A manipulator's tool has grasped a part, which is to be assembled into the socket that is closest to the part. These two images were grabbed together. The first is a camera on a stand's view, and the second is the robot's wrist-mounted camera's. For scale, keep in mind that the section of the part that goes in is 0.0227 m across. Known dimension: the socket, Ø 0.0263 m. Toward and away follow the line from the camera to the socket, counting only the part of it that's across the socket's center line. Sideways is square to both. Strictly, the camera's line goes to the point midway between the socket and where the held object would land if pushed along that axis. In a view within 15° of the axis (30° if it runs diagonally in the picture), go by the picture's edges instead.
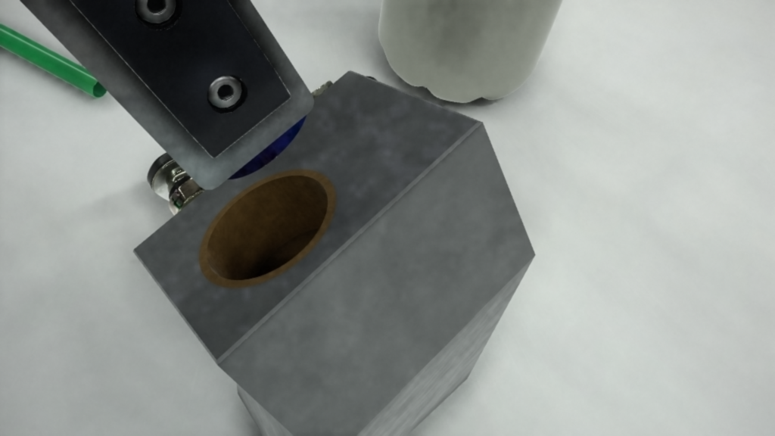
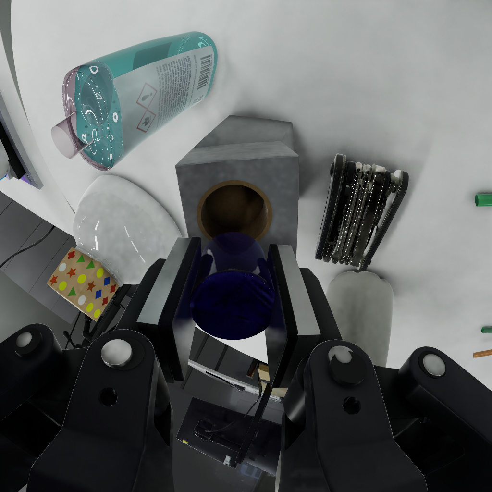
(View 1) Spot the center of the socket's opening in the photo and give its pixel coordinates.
(266,224)

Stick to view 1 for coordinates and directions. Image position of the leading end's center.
(258,130)

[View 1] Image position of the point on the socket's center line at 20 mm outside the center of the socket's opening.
(207,149)

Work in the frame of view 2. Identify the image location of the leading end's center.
(233,261)

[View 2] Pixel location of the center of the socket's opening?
(234,216)

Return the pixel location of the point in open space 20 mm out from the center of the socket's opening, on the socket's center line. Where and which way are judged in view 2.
(234,243)

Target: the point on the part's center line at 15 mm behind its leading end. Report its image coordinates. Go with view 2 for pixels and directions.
(233,284)

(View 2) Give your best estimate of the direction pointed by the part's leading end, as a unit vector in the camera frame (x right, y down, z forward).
[-0.05, -0.41, 0.91]

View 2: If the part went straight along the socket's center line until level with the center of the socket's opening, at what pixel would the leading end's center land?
(233,236)

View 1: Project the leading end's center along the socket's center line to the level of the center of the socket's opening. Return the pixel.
(304,196)

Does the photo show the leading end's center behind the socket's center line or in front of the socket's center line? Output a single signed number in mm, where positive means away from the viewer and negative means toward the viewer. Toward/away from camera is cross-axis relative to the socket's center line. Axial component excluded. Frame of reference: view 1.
0.2

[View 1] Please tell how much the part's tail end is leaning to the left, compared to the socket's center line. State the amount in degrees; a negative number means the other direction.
7.7

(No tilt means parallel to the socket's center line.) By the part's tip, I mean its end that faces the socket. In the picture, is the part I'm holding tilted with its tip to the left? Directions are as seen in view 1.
No

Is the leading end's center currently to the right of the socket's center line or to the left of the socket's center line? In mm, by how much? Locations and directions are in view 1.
9.0 mm right

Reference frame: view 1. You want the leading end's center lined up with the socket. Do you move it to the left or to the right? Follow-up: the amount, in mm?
9.0 mm left
